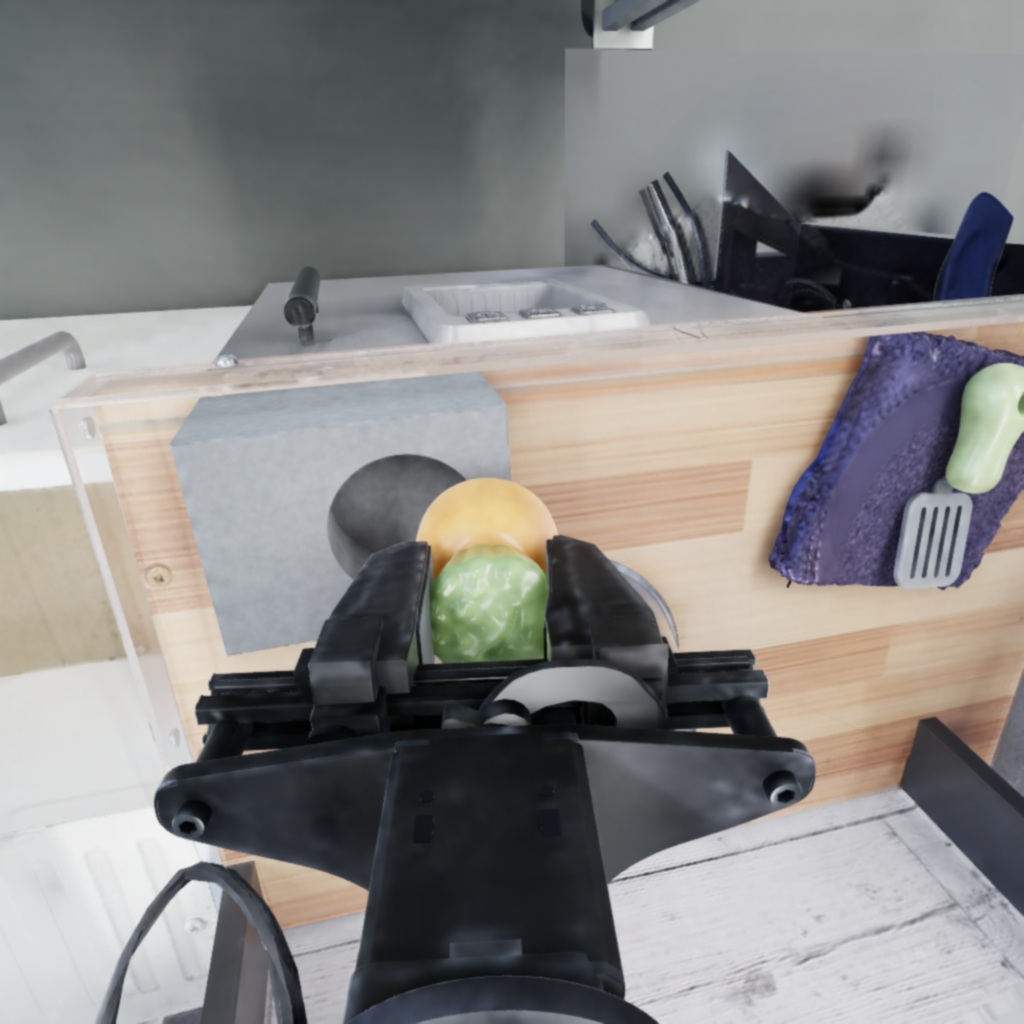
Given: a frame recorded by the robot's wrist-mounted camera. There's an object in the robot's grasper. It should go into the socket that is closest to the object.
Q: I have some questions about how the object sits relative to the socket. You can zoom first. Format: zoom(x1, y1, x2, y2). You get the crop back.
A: zoom(150, 300, 670, 820)
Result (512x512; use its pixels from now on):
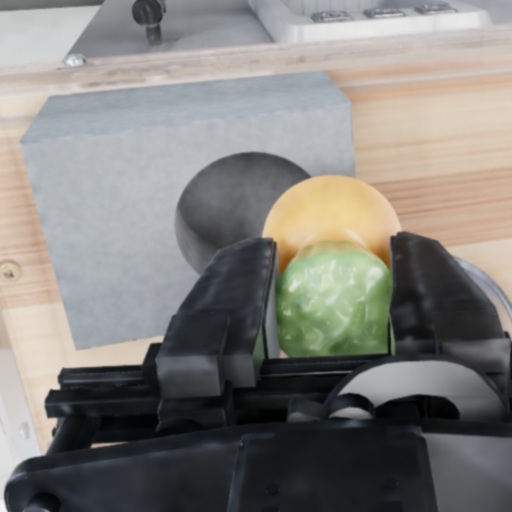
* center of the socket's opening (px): (251, 224)
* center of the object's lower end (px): (332, 237)
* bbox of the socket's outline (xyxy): [174, 152, 326, 291]
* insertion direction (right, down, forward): [-0.23, -0.40, 0.89]
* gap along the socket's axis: 13.5 mm
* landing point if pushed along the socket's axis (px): (323, 217)

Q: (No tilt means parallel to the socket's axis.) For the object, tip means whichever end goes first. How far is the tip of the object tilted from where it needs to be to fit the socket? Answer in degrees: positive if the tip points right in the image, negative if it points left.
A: +10°

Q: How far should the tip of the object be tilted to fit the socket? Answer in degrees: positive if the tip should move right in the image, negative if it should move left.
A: -10°

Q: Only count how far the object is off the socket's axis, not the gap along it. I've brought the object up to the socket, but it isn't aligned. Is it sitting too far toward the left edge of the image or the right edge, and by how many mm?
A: The right edge, 20.0 mm

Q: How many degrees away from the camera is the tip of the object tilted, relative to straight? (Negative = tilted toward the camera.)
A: 3°
